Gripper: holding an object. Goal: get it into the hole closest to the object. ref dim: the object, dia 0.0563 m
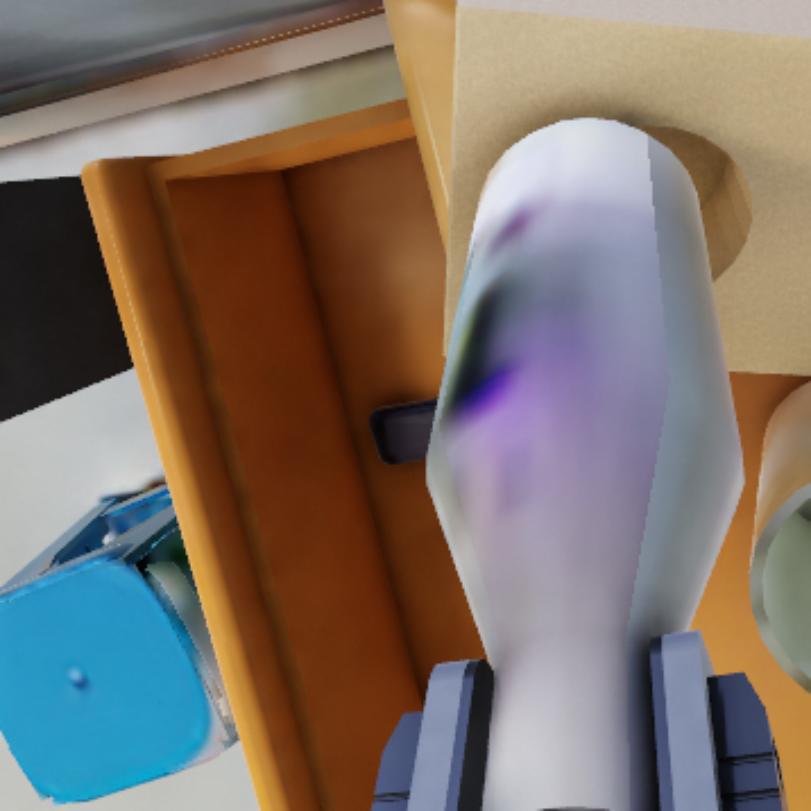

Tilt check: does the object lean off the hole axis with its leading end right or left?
Right
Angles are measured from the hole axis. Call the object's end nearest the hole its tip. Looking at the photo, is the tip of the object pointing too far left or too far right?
It's pointing too far right.
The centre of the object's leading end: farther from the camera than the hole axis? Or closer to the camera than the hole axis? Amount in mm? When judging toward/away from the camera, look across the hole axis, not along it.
12.3 mm closer
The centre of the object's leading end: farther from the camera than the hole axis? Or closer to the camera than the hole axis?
Closer
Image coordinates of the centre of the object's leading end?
[589, 203]
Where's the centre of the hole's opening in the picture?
[643, 223]
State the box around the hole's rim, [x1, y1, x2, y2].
[533, 125, 752, 308]
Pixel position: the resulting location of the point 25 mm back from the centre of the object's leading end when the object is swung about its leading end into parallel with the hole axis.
[595, 259]
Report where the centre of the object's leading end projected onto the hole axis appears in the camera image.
[645, 233]
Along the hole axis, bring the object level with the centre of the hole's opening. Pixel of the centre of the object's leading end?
[588, 193]
